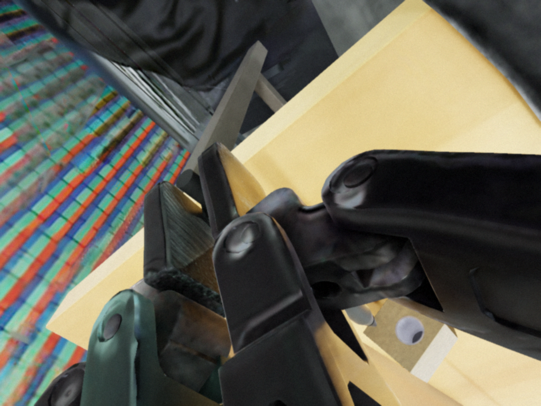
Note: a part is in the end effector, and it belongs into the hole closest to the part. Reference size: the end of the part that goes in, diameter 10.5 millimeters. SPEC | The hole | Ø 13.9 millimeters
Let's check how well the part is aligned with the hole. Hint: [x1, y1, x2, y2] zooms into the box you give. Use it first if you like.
[330, 270, 440, 380]
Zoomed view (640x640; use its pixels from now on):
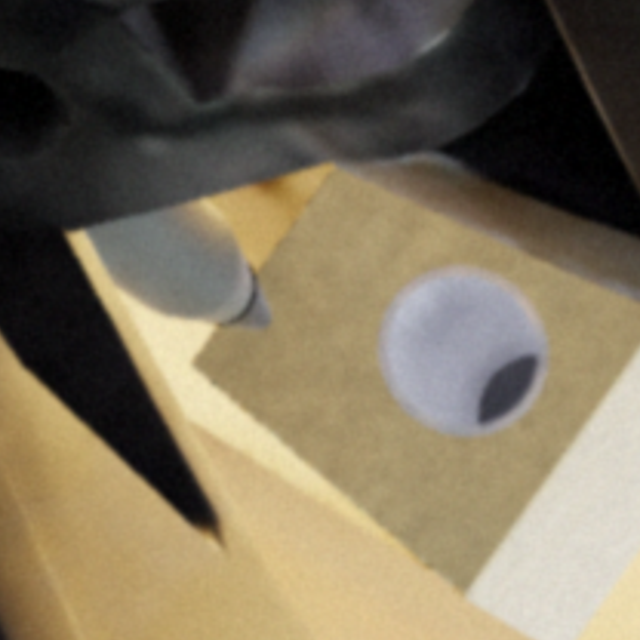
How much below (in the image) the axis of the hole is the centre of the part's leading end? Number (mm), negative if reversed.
0.5
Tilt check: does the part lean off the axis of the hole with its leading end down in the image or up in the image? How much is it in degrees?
Down, 1 deg
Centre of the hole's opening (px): [461, 349]
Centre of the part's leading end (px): [260, 317]
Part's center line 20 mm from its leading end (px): [173, 250]
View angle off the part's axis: 25 deg
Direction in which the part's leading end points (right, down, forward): [0.56, 0.50, 0.66]
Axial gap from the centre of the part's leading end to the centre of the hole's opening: 21.3 mm
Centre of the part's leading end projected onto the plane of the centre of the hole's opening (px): [339, 375]
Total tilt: 1 deg
